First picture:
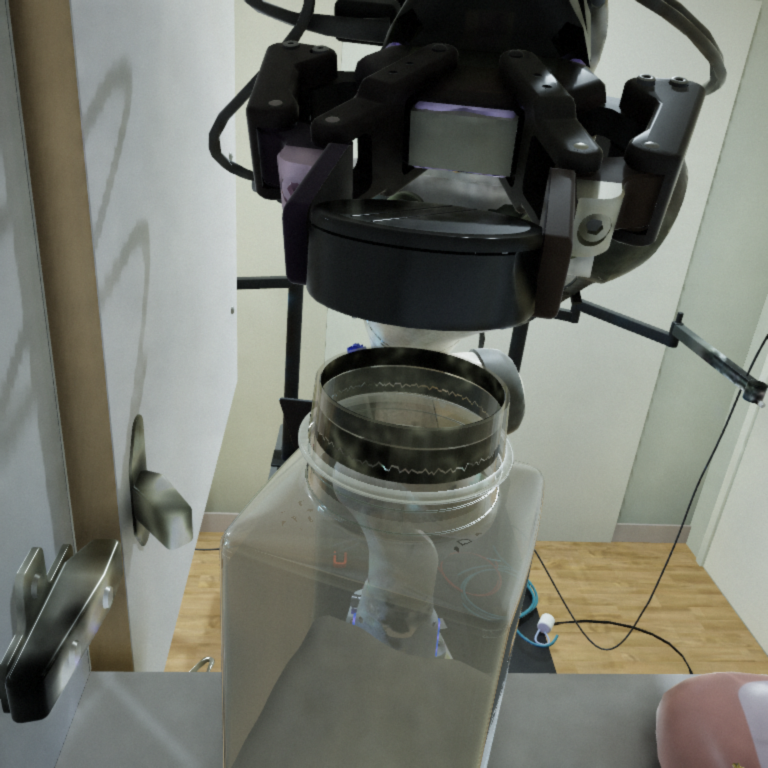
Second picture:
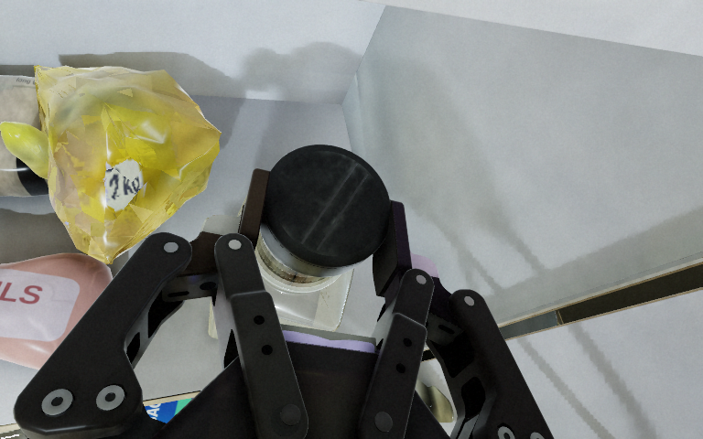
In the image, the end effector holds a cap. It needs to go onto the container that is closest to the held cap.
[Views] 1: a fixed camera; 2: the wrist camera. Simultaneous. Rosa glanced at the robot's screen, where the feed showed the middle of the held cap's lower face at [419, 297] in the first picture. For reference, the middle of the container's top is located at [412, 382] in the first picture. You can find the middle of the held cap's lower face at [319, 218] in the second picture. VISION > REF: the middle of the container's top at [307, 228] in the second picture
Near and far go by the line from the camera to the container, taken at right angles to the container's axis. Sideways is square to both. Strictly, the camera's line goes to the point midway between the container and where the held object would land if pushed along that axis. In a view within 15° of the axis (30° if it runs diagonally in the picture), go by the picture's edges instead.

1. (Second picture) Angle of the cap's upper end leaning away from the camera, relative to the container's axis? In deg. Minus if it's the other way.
-4
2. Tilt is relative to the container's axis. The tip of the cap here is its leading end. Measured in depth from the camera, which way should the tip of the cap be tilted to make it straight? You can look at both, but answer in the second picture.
Toward the camera
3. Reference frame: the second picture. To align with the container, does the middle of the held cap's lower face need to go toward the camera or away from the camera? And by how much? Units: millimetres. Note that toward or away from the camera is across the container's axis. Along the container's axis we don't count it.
away, 3 mm
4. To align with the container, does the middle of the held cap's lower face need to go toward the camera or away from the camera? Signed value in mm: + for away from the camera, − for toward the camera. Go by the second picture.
3
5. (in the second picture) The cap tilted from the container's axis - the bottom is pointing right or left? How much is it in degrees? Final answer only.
left, 2°
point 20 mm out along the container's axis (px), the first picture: [421, 306]
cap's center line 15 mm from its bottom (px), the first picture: [426, 234]
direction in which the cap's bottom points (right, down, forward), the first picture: [-0.09, 0.93, 0.36]
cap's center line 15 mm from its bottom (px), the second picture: [328, 205]
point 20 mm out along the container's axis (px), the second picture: [317, 211]
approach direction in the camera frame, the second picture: [-0.31, 0.42, 0.86]
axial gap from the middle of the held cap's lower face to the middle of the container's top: 21 mm
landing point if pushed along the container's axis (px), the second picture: [309, 236]
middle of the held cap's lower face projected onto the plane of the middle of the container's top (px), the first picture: [410, 376]
